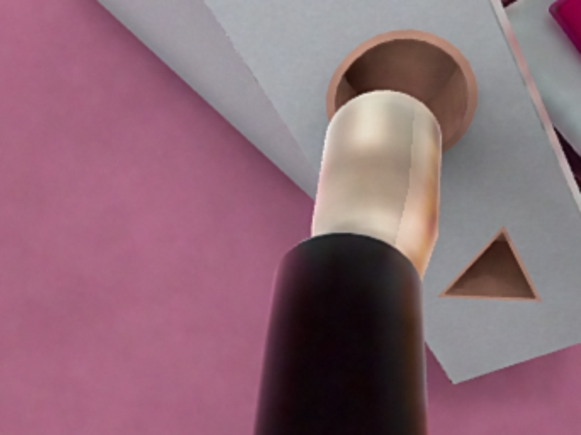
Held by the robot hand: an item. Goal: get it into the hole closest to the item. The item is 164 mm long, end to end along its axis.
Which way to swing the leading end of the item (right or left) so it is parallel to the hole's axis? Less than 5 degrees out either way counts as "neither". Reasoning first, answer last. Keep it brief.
Leading end at (382, 139)
50 mm back along its center line: (379, 307)
If it were straight, that would be at (382, 300)
The difference has a component of 2.7 px left
At about 6.3 px/mm, that's 2.7 / 6.3 = 0.4 mm
Its rear end leans asin(0.4 / 50) = 0° that way
So: neither

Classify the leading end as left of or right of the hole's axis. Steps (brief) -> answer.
Leading end at (382, 139), hole at (400, 102)
Gap along the axis ≈ 15.7 mm
Pushed straight in, it lands at (383, 101)
Its miss has a component of 17.8 px left
Scale that way ≈ 4.63 px/mm
Offset = 17.8 / 4.63 = 3.8 mm
So: Left

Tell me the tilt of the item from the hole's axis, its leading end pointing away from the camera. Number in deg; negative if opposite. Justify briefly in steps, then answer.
If it were straight, the item would be seen about 30° from end-on
It's seen about 32° from end-on
Its rear end leans 32 - 30 = 2° farther from the camera, so its leading end points closer to the camera
So: -2
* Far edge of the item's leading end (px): (383, 186)
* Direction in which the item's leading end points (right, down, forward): [0.06, -0.70, 0.71]
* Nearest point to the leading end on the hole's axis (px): (401, 139)
